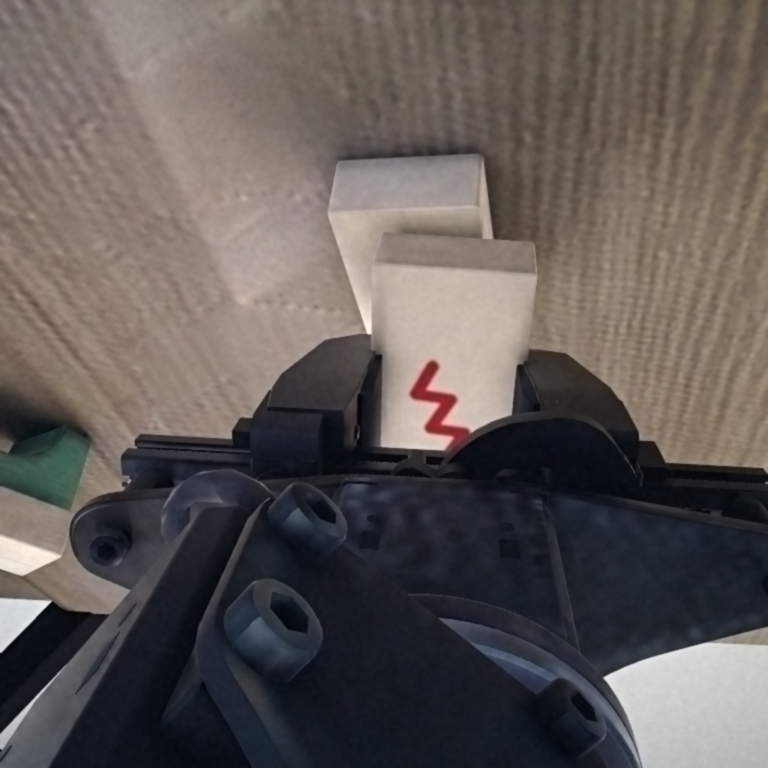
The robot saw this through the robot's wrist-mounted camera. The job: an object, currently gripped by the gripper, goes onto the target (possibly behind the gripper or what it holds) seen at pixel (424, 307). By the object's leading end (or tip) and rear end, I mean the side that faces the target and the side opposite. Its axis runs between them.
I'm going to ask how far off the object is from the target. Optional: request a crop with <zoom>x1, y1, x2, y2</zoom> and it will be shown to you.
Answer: <zoom>180, 160, 610, 590</zoom>
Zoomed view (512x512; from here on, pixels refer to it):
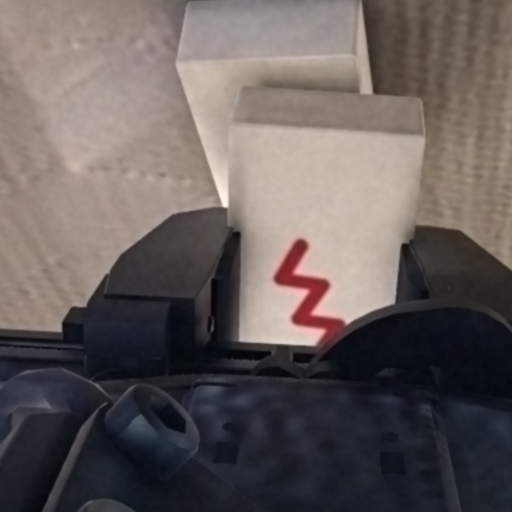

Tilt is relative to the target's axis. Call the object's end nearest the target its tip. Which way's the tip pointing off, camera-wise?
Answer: Away from the camera.

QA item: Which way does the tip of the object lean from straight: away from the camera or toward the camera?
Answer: The tip leans 26.2° away from the camera.

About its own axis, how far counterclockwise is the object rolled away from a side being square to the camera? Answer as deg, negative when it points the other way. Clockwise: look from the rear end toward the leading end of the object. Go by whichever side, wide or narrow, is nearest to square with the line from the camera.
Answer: 1.6

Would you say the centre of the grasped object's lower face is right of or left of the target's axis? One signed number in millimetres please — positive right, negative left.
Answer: 6.3

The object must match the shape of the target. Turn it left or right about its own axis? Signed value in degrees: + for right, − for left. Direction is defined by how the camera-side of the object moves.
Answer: -8.6

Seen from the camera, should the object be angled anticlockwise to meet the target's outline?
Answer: Yes

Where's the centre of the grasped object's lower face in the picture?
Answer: [320, 251]

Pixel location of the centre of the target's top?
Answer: [291, 176]

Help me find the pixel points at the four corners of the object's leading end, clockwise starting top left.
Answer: [239, 84], [423, 95], [389, 394], [234, 381]

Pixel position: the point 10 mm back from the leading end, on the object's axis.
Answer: [317, 281]

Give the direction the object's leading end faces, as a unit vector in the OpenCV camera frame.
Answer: [0.11, -0.52, 0.85]

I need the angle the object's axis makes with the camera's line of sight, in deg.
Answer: 30.5

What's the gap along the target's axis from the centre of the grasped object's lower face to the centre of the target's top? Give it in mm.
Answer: 15.6 mm
